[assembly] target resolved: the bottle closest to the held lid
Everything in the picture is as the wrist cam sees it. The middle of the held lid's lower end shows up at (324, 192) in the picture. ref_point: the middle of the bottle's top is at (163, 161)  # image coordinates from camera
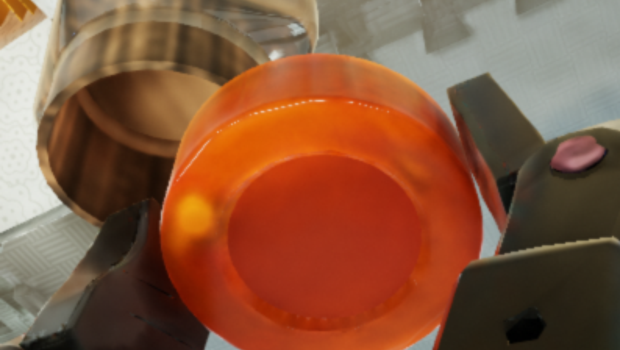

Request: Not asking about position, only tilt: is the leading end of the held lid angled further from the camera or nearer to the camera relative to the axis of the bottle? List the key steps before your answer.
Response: Leading end at (324, 192)
10 mm back along its center line: (324, 226)
If it were straight, that would be at (329, 239)
The difference has a component of 11.8 px nearer to the camera
At about 5.08 px/mm, that's 11.8 / 5.08 = 2.3 mm
Its back end leans asin(2.3 / 10) = 13° that way, so its leading end points further from the camera
So: further
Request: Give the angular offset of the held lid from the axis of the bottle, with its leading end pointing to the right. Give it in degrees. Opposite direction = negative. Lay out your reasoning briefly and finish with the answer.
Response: Leading end at (324, 192)
10 mm back along its center line: (324, 226)
If it were straight, that would be at (329, 239)
The difference has a component of 5.7 px to the left
At about 7.06 px/mm, that's 5.7 / 7.06 = 0.8 mm
Its back end leans asin(0.8 / 10) = 5° that way, so its leading end points to the right
So: 5
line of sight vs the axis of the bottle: 40°
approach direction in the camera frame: [-0.14, -0.65, 0.75]
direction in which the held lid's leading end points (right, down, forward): [-0.09, -0.45, 0.89]
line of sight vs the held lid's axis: 28°
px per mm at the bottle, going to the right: 6.6
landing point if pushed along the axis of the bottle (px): (320, 150)
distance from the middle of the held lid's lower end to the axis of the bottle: 24.7 mm
